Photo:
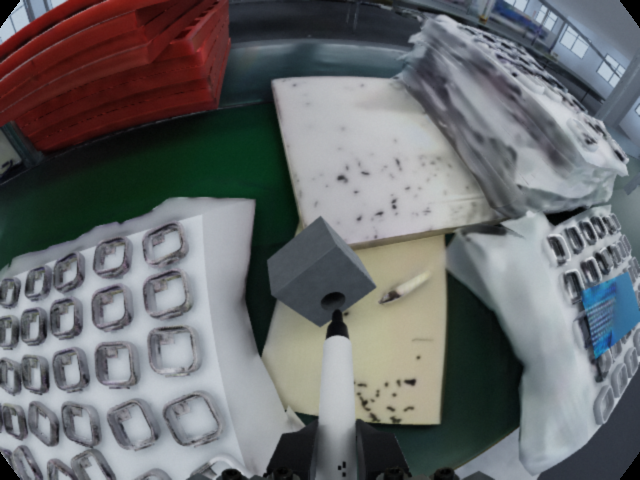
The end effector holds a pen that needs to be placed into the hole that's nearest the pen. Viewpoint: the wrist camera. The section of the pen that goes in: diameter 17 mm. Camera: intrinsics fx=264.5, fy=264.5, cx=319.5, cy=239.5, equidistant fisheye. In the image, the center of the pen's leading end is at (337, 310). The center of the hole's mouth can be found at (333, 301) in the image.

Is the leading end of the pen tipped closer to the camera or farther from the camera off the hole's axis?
farther
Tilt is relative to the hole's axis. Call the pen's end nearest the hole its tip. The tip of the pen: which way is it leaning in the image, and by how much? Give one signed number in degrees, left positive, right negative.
-13°
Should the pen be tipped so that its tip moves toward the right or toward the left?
Its tip should move toward the left.
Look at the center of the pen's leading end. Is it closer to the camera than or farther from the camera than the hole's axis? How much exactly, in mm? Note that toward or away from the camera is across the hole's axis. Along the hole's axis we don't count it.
closer, 1.9 mm
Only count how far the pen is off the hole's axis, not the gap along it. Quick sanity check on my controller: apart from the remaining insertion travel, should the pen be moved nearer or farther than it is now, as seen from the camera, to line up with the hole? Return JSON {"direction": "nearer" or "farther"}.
{"direction": "farther"}
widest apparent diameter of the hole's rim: 26 px
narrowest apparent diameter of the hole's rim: 17 px
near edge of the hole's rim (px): (329, 293)
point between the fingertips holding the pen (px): (336, 423)
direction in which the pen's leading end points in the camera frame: [0.05, -0.43, 0.90]
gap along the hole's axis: 10.9 mm
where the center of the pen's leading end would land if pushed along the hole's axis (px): (333, 299)
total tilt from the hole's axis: 17°
